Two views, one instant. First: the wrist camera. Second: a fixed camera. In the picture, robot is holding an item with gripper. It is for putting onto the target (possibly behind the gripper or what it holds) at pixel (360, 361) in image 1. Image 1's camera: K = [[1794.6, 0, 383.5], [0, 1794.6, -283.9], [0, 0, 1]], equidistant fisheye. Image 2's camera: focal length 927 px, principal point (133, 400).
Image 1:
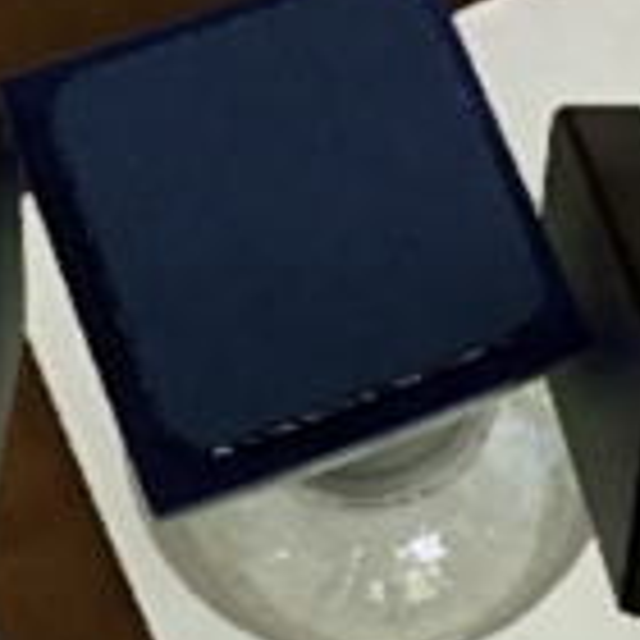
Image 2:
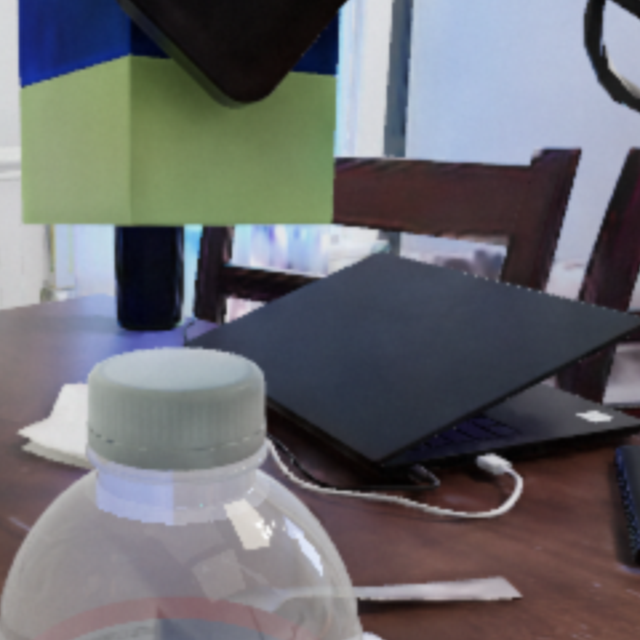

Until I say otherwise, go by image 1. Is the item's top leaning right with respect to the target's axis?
yes
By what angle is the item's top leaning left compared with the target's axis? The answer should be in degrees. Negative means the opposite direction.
-6.8
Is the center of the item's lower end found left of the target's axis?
yes
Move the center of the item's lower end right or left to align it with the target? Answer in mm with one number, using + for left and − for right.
-7
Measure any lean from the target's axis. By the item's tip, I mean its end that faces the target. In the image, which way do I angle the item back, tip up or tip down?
Tip down
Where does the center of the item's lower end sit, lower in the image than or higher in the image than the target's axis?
higher
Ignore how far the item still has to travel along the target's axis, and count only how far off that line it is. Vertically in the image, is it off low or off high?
High
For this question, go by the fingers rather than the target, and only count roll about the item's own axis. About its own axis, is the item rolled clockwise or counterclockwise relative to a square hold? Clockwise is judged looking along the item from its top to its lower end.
counterclockwise
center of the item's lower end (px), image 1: (267, 299)
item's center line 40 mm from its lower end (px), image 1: (293, 212)
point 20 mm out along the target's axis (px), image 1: (353, 328)
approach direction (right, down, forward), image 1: [0.01, 0.49, 0.87]
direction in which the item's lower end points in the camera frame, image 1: [-0.10, 0.45, 0.88]
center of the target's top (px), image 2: (175, 367)
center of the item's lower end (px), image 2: (170, 224)
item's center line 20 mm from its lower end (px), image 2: (171, 76)
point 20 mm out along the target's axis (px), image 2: (174, 239)
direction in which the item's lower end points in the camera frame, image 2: [0.00, 0.98, 0.19]
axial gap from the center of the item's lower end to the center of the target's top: 23 mm
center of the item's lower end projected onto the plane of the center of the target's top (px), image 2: (171, 382)
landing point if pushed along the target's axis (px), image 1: (285, 342)
